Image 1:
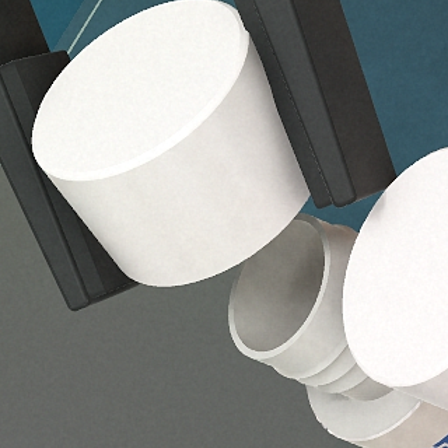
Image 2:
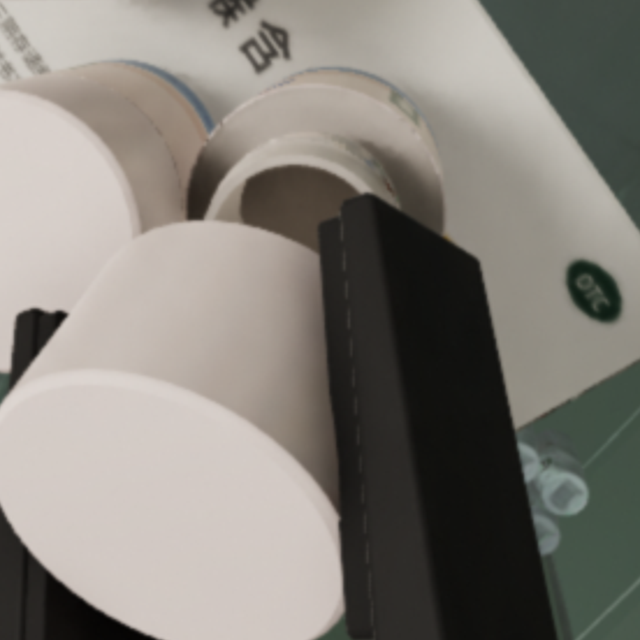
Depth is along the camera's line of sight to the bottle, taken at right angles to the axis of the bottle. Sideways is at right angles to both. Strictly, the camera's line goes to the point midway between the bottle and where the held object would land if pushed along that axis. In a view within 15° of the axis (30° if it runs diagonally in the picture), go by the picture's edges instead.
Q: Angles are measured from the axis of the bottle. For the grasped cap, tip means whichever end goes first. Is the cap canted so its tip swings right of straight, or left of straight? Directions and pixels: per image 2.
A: Right
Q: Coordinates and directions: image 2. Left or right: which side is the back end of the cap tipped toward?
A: Left
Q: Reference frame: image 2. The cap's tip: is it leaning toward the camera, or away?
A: toward
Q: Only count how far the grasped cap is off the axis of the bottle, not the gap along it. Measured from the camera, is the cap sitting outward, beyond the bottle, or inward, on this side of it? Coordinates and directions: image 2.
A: Outward
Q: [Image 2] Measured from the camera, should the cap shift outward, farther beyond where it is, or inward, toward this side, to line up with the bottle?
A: Inward
